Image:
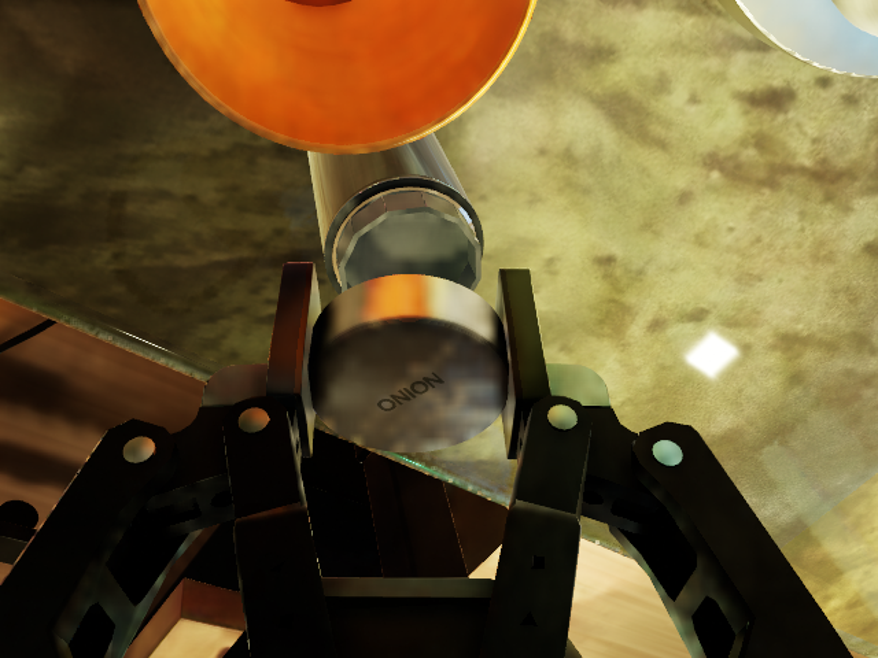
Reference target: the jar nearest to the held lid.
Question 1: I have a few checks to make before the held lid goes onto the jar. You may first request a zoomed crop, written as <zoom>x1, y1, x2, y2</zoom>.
<zoom>150, 110, 530, 490</zoom>
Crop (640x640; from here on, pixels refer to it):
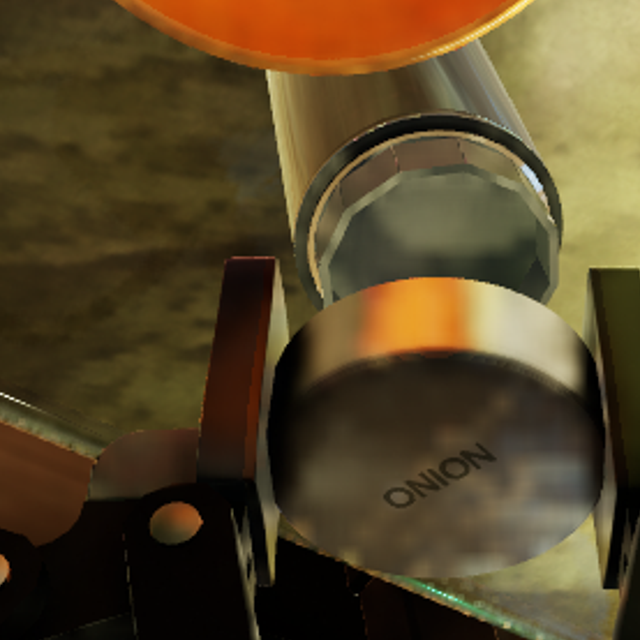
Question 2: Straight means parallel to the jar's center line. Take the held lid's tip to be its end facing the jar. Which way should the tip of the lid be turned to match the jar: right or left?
Left
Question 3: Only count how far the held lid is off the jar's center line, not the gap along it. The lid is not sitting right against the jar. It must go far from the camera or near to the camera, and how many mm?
Far from the camera, by 1.5 mm.
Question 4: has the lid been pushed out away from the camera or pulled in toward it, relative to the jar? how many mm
pulled in toward the camera, 1.5 mm
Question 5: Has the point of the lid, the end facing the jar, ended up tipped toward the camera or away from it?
Toward the camera
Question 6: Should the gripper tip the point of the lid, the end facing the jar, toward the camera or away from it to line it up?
Away from it
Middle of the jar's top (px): (441,275)
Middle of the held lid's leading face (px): (437,403)
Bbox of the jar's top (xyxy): [319, 163, 559, 374]
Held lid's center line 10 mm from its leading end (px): (437,460)
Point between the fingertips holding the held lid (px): (437,307)
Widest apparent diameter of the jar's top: 244 px
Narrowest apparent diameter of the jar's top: 205 px
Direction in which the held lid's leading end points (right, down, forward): [-0.03, -0.69, 0.72]
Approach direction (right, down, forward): [-0.20, -0.57, 0.80]
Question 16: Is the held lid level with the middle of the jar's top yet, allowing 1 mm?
No
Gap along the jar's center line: 0.0321 m
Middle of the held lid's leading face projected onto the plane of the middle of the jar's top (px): (402,278)
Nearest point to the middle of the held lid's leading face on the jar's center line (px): (482,399)
